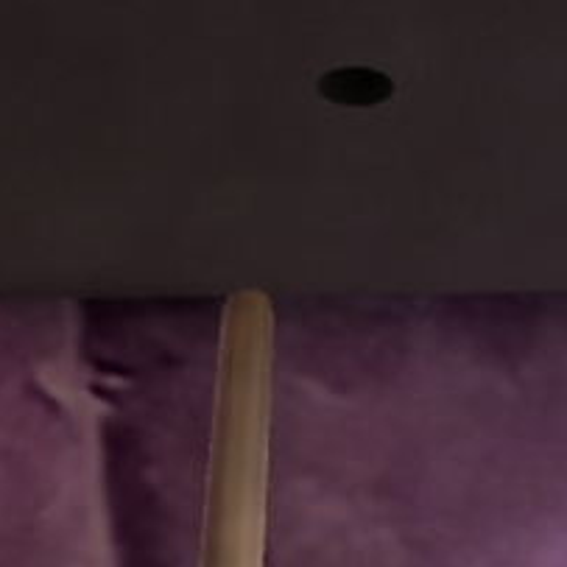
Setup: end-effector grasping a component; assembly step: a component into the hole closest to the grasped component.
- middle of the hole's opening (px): [355, 86]
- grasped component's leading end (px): [249, 292]
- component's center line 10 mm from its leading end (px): [241, 411]
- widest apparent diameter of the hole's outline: 78 px
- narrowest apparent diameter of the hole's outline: 39 px
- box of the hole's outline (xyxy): [316, 66, 394, 105]
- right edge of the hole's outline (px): [394, 88]
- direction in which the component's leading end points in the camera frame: [-0.02, -0.86, 0.50]
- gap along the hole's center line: 21.2 mm
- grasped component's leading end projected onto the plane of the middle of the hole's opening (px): [264, 74]

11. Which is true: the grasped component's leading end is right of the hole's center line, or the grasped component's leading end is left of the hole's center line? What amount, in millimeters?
left, 8.4 mm

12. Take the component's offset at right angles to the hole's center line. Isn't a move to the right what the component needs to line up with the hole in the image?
Yes

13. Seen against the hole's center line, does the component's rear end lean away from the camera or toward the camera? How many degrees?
away, 0.3°

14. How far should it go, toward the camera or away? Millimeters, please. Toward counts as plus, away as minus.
-1.5 mm

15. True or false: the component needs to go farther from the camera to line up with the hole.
True
